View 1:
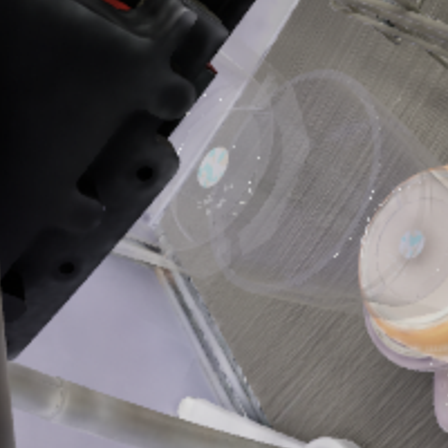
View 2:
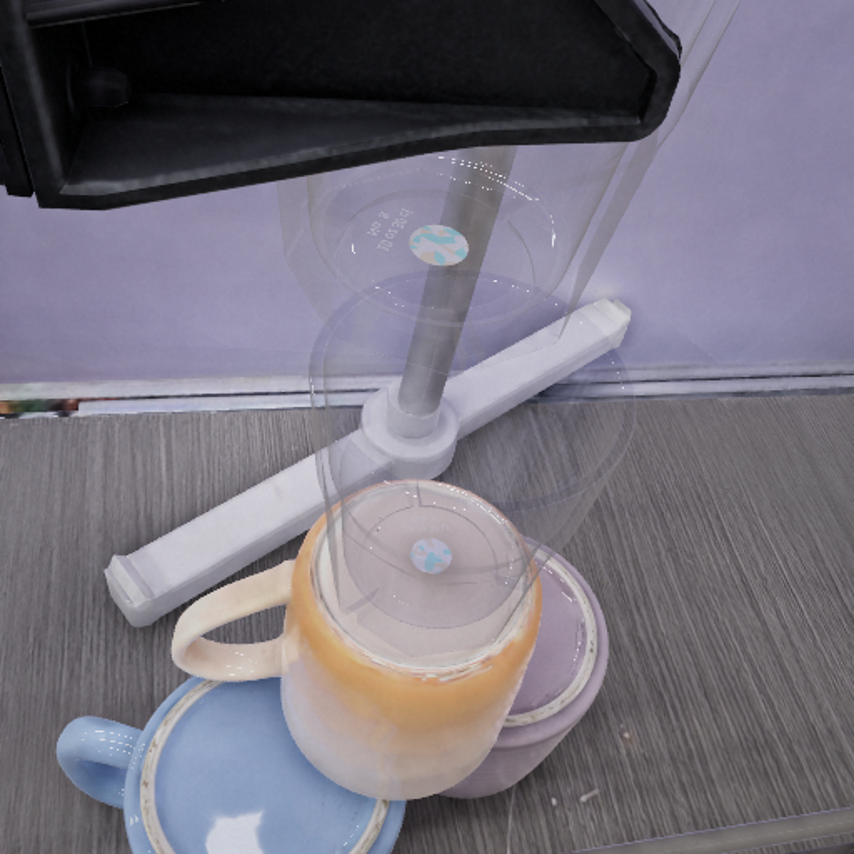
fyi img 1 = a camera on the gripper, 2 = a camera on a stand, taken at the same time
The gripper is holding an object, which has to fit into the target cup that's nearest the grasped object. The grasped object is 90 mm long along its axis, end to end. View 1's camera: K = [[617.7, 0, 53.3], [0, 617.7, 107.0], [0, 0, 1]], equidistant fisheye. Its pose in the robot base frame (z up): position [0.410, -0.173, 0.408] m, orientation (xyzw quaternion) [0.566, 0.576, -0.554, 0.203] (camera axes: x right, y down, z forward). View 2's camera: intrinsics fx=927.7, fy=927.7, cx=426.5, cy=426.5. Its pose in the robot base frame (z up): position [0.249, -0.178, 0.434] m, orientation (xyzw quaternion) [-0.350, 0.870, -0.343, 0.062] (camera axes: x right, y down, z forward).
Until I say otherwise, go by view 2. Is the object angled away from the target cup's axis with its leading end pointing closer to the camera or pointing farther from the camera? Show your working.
Leading end at (435, 264)
20 mm back along its center line: (448, 193)
If it were straight, that would be at (448, 190)
The difference has a component of 2.9 px closer to the camera
At about 2.83 px/mm, that's 2.9 / 2.83 = 1.0 mm
Its rear end leans asin(1.0 / 20) = 3° that way, so its leading end points farther from the camera
Answer: farther
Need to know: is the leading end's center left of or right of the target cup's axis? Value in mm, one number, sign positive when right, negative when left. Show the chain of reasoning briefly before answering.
Leading end at (435, 264), target cup at (474, 377)
Gap along the axis ≈ 32.6 mm
Pushed straight in, it lands at (417, 363)
Its miss has a component of 59.0 px left
Scale that way ≈ 3.96 px/mm
Offset = 59.0 / 3.96 = 14.9 mm
Answer: -14.9
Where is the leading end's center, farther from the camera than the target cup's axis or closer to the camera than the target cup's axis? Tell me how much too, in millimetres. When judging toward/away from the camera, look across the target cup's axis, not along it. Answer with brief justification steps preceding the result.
View 2: leading end at (435, 264), target cup at (474, 377)
View 1: leading end at (226, 174), target cup at (286, 177)
Let g be the gap along the axis, d the offset away from view 2's camera, and s the offset to the right in view 2
s ≈ -14.9 mm
In view 2 it looks 22.6 mm out along the axis: 0.7 g + 0.71 d + 0.03 s = 22.6
In view 1 it looks 7.6 mm across the axis (down is positive): 0.87 d - 0.5 s = 7.6
Solving: g = 32.7 mm, d = 0.2 mm
Answer: farther, 0.2 mm
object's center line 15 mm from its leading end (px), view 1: (190, 154)
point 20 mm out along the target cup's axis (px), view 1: (245, 156)
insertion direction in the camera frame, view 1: [0.86, 0.41, 0.30]
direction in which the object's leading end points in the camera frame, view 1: [0.83, 0.45, 0.32]
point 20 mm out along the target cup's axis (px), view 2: (489, 319)
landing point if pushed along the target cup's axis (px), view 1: (296, 209)
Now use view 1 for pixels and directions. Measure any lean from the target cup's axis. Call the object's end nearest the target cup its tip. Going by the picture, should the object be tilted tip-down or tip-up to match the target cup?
tip-up
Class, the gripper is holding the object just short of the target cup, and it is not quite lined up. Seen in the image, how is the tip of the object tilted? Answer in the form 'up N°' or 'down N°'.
down 3°
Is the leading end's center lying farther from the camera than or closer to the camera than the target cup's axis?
closer
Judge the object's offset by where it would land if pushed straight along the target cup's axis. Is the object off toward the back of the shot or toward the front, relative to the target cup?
Toward the front
